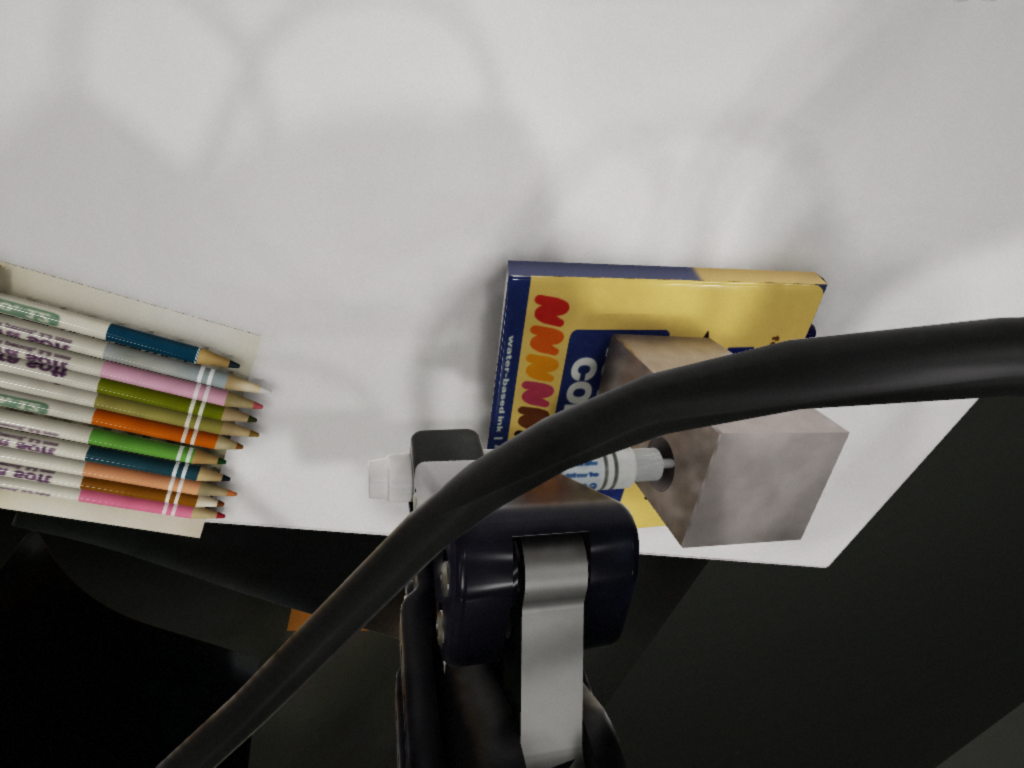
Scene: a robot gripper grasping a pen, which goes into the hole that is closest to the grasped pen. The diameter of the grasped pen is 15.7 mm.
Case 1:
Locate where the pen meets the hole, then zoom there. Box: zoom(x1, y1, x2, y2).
zoom(560, 370, 770, 580)
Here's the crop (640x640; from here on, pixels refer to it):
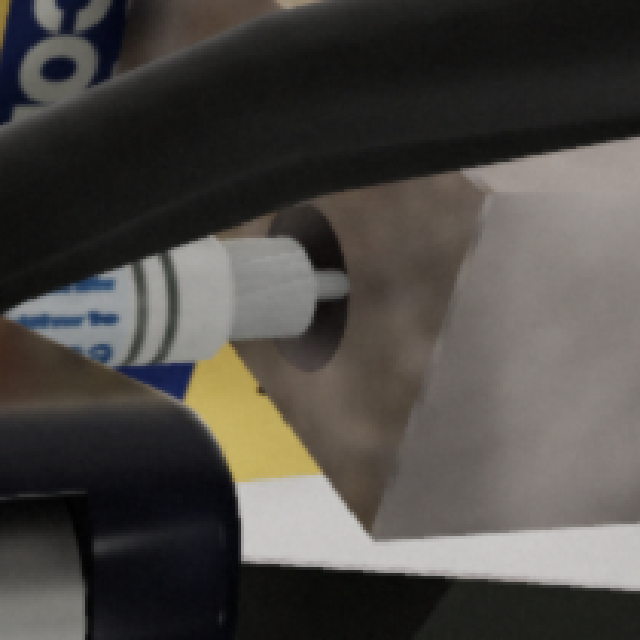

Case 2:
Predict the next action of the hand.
Move the pen 13.1 mm away from the viewer. Then slide it straight in.
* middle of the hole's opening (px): [302, 286]
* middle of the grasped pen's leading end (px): [348, 283]
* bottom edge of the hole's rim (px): [307, 372]
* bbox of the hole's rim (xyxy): [259, 202, 349, 371]
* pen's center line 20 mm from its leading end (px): [196, 291]
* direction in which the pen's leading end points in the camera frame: [0.96, -0.01, 0.28]
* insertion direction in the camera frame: [0.96, 0.02, 0.27]
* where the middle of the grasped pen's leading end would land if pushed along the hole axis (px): [359, 283]
